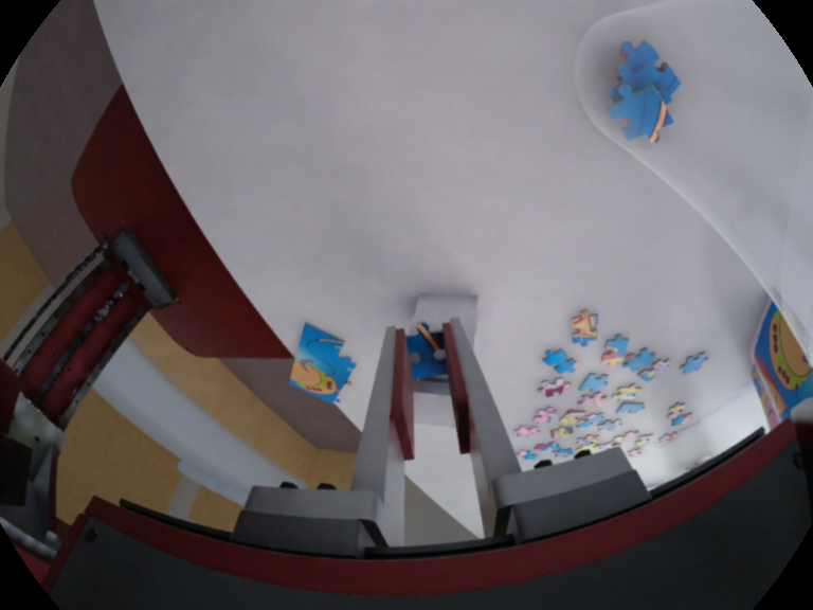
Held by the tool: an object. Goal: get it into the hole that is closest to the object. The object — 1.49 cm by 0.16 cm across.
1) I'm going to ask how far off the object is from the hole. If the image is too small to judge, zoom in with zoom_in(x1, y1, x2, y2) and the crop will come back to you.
zoom_in(380, 300, 490, 410)
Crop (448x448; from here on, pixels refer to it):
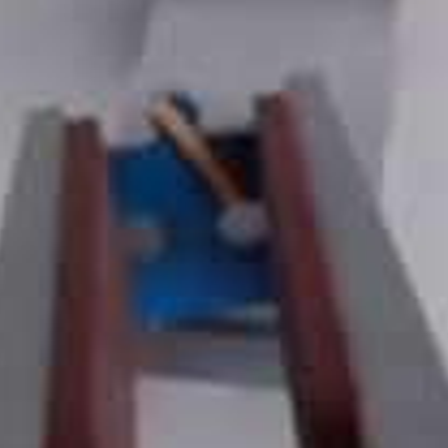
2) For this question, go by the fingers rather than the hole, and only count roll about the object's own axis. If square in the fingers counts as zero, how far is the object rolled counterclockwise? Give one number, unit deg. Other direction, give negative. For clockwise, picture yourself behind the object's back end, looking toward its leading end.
0
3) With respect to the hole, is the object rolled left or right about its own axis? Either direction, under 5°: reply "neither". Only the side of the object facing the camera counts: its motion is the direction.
Right
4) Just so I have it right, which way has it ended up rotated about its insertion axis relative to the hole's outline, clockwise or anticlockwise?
Anticlockwise
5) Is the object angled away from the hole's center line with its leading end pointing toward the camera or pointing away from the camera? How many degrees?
14° toward
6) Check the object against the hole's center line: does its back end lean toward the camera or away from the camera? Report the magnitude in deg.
14° away
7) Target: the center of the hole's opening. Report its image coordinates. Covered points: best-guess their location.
(229, 326)
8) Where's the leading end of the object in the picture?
(203, 308)
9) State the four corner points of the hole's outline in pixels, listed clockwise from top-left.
(154, 310), (309, 323), (306, 342), (150, 328)
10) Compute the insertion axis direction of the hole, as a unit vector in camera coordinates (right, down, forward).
[0.14, 0.74, 0.66]
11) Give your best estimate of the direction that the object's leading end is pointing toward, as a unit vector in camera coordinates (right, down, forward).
[0.15, 0.88, 0.46]
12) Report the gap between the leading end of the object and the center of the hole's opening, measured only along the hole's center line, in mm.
3.8
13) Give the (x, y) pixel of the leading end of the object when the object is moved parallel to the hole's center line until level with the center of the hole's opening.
(206, 330)
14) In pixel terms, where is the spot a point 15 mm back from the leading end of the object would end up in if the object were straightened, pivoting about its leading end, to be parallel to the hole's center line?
(190, 210)
